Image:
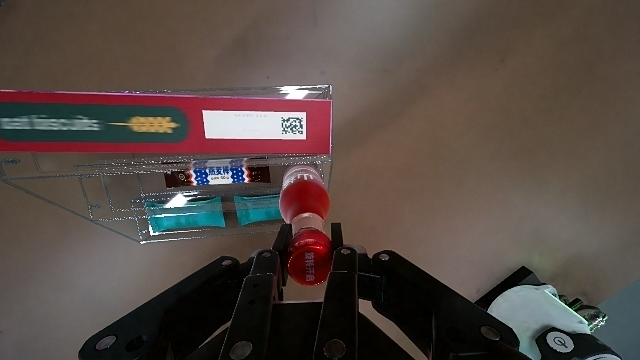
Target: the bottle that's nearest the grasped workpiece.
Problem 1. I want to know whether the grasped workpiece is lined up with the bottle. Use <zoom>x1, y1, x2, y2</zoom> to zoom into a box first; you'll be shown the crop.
<zoom>270, 170, 370, 270</zoom>
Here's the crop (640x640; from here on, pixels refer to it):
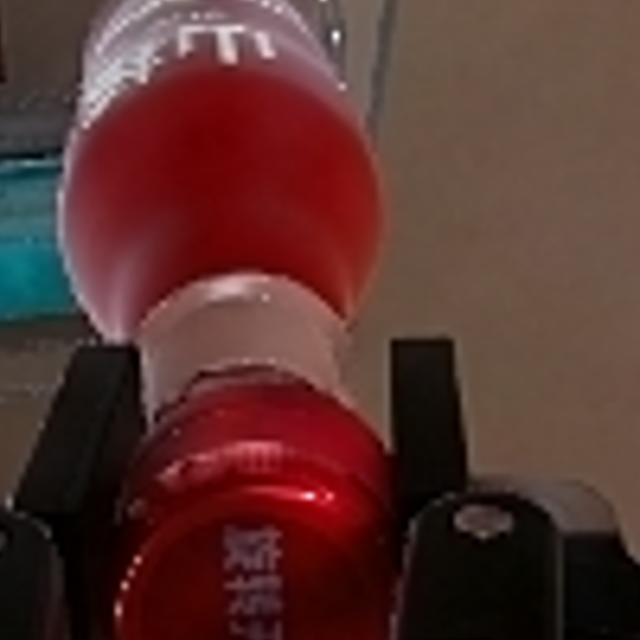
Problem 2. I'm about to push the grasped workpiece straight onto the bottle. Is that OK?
No. Swing the grasped workpiece's rear end 5 degrees right and 3 degrees to the far side, pivoting on its leading end. Move the grasped workpiece 4 mm to the far side. Then guide it straight on.
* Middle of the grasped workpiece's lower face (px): (263, 508)
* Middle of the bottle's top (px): (249, 455)
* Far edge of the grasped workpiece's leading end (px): (275, 634)
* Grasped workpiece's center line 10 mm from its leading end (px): (259, 561)
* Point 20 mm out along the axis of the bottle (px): (259, 557)
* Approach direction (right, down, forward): [-0.10, -0.26, 0.96]
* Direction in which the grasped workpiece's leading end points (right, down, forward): [0.00, -0.21, 0.98]
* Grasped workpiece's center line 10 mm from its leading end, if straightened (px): (269, 565)
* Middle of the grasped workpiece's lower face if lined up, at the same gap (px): (258, 544)
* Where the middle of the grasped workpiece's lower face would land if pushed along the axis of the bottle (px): (253, 421)
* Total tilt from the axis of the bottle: 6 degrees
